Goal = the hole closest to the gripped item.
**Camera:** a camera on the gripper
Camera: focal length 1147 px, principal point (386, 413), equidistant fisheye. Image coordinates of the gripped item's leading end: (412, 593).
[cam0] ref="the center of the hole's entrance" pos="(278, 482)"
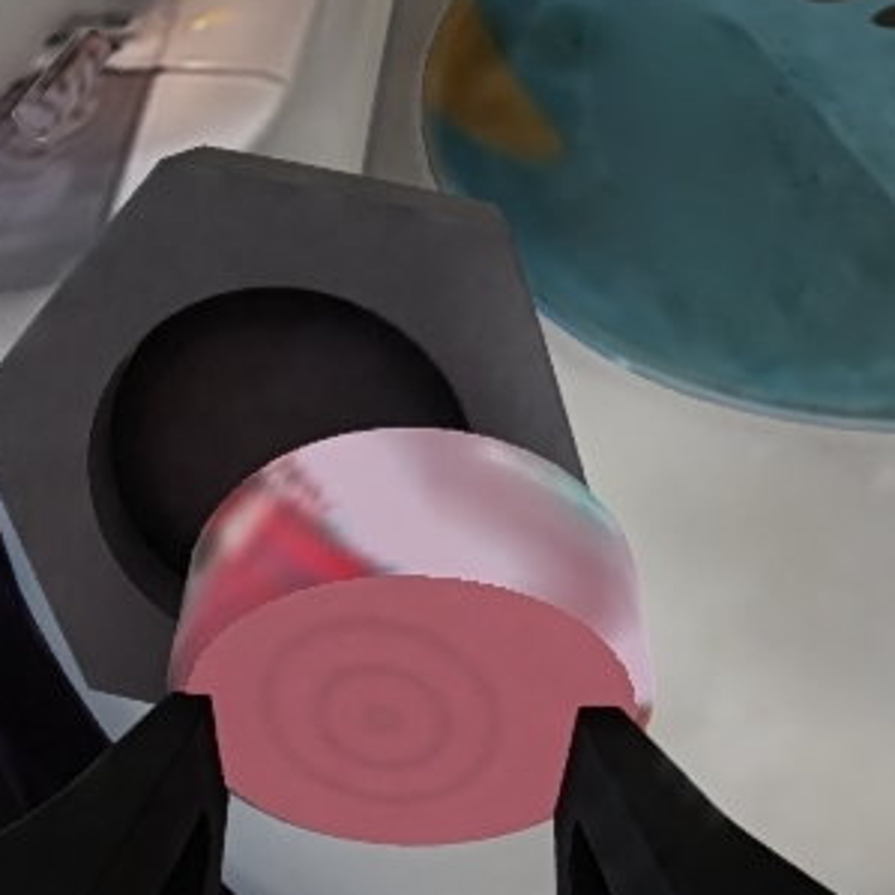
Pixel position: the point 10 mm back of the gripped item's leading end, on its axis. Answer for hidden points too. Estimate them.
(411, 666)
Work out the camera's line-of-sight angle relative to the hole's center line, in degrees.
21
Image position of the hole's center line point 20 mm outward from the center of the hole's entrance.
(255, 547)
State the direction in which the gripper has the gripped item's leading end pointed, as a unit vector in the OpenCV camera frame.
[0.03, -0.62, 0.79]
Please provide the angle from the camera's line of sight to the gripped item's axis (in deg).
47
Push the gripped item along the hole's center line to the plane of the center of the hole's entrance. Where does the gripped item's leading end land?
(414, 524)
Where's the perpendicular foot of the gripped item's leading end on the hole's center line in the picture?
(256, 545)
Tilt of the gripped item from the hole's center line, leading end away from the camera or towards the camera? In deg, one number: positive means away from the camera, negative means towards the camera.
-21
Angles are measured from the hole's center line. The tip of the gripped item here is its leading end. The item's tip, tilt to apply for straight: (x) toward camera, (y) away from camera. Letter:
y
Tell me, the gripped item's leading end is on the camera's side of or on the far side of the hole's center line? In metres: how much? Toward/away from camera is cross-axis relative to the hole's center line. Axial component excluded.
0.0023 m to the far side
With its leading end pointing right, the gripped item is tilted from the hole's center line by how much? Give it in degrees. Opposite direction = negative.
-4
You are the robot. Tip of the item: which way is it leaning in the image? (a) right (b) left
b
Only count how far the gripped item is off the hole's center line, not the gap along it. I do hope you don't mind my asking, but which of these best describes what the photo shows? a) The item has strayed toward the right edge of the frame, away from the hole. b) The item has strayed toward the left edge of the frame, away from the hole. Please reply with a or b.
a
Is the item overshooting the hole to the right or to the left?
right
